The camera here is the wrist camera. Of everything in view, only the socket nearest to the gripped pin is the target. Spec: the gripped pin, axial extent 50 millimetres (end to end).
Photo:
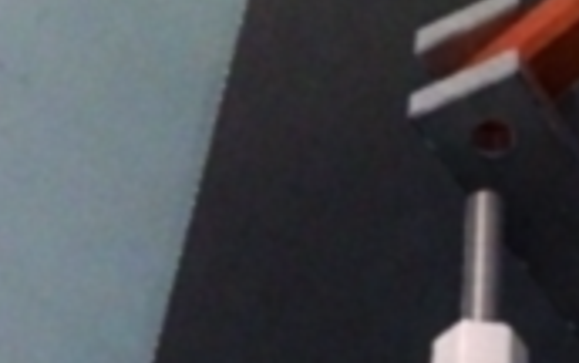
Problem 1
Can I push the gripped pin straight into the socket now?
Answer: No. Tilt the gripped pin's back end 7 degrees closer to the camera, pivoting on its leading end. Shift the gripped pin 0.7 mm right and 5.3 mm closer to the camera. Then slide it straight in.
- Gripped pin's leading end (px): (485,199)
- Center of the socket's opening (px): (492,138)
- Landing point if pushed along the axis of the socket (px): (487,162)
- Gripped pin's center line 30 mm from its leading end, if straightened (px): (479,340)
